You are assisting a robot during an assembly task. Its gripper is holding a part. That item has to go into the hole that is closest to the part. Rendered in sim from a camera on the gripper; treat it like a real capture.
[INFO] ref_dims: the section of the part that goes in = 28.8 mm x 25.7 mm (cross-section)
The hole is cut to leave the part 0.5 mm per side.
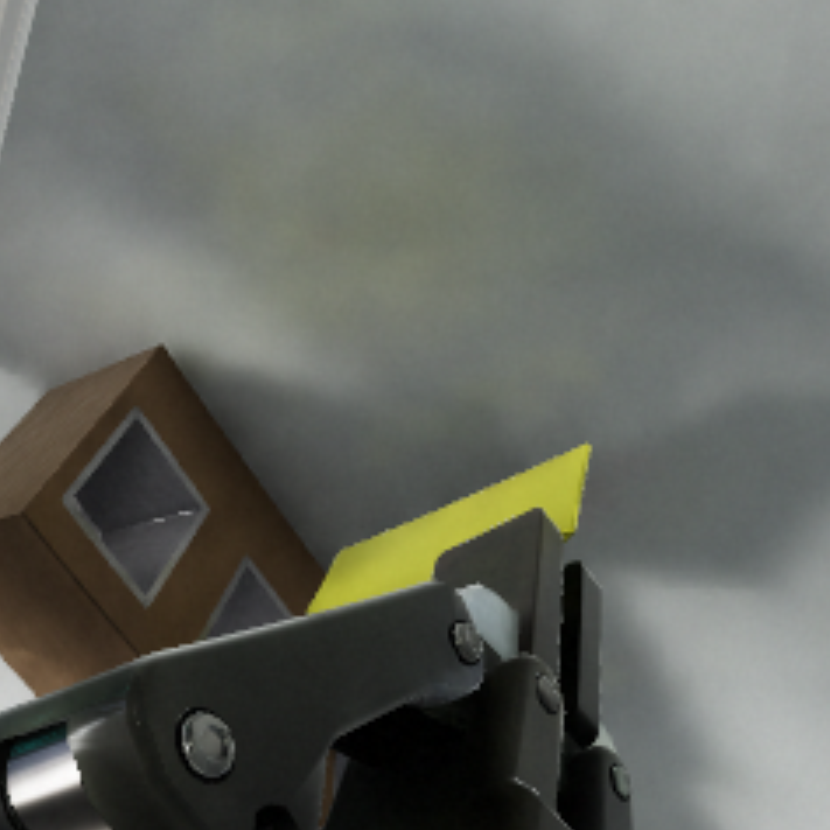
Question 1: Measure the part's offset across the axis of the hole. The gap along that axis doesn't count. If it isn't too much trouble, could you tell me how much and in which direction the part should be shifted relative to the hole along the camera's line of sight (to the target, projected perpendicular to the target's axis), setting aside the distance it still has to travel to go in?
10 mm away from the camera
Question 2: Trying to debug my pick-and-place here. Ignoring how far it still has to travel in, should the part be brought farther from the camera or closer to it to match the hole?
Farther
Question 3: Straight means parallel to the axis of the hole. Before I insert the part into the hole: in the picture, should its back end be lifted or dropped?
Dropped
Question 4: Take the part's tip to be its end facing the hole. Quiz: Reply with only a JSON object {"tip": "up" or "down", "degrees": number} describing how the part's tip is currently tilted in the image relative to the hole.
{"tip": "down", "degrees": 6}
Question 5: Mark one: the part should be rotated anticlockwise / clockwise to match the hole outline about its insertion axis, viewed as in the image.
anticlockwise
